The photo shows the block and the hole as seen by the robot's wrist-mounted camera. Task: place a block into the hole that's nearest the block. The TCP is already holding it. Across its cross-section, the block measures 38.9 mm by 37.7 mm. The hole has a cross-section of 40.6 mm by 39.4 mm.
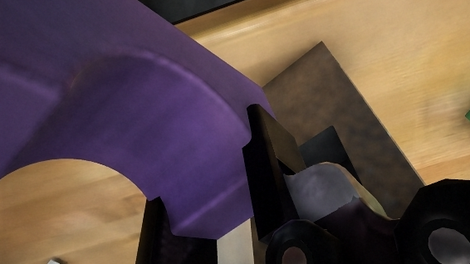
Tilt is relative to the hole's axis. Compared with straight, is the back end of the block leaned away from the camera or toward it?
Toward the camera

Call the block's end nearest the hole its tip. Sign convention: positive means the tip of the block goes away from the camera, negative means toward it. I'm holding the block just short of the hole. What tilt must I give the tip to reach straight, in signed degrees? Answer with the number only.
-12

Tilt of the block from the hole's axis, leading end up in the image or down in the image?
up

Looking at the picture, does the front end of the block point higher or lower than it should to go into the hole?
higher

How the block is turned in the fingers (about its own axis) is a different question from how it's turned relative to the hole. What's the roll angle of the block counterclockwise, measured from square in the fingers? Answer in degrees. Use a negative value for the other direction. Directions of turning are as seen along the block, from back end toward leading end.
0

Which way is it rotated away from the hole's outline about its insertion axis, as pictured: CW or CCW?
CCW

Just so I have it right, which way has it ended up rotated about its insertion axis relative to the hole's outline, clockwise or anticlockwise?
Anticlockwise
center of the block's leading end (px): [238, 160]
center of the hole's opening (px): [307, 183]
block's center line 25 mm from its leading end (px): [175, 138]
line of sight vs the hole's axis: 42°
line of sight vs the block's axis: 46°
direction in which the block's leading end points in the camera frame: [0.61, 0.36, 0.71]
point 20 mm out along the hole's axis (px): [276, 160]
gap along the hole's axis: 34 mm
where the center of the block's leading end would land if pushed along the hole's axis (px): [297, 200]
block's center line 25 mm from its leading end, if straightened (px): [178, 119]
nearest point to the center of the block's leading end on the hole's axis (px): [251, 142]
